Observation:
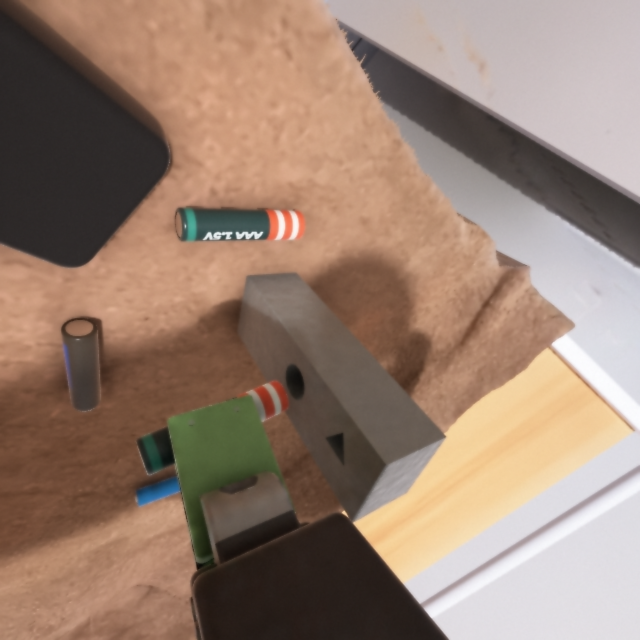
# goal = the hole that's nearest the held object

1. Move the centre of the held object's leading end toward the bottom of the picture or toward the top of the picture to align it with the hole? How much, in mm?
up, 2.8 mm
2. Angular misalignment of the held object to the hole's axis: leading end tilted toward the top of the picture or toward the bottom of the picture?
up
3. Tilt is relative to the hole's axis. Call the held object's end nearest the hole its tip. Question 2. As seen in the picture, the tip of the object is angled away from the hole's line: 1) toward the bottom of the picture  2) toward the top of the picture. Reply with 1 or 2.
2
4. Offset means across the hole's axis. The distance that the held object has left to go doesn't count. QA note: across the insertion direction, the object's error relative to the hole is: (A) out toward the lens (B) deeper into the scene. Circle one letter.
A
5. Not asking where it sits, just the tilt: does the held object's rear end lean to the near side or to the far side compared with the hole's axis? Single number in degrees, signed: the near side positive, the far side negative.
-4
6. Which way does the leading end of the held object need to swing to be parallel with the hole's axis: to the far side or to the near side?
far side
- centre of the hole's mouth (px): [294, 382]
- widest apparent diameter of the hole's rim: 37 px
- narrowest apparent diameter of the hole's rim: 17 px
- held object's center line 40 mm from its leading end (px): [157, 450]
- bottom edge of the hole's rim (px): [299, 400]
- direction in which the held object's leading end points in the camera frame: [0.81, -0.28, 0.52]
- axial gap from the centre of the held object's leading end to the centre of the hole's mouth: 6.7 mm
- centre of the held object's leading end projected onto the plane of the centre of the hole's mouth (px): [301, 388]
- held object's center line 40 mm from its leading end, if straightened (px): [153, 428]
